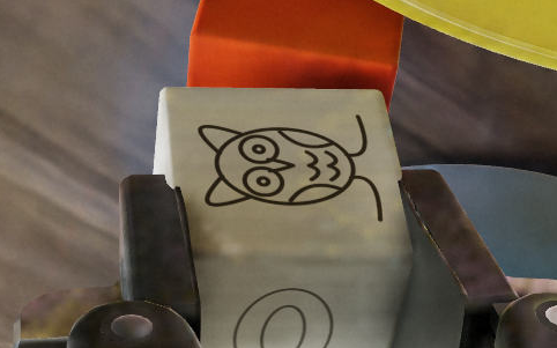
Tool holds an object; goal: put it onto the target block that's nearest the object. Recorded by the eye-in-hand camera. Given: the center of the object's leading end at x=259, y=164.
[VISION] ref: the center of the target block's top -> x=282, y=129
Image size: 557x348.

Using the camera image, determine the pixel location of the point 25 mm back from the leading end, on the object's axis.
x=278, y=304
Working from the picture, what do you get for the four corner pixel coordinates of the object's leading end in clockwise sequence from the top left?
x=159, y=83, x=383, y=85, x=346, y=236, x=147, y=235
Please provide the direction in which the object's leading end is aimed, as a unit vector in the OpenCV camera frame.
[-0.05, -0.75, 0.66]
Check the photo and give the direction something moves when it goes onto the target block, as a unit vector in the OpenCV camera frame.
[0.19, -0.72, 0.67]
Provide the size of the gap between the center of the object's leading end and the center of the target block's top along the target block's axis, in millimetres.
8.0 mm
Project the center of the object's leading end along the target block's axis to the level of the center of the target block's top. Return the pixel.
x=267, y=126
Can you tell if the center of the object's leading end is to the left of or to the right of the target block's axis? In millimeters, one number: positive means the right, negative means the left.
-2.2
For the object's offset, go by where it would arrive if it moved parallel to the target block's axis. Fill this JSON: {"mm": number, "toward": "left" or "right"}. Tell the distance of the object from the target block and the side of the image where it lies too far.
{"mm": 2.2, "toward": "left"}
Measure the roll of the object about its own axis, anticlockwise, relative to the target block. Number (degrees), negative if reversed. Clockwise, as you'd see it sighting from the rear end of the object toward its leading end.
-1
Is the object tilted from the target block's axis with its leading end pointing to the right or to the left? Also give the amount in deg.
Left, 14°
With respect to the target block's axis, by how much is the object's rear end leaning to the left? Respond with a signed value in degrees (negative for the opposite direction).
-14
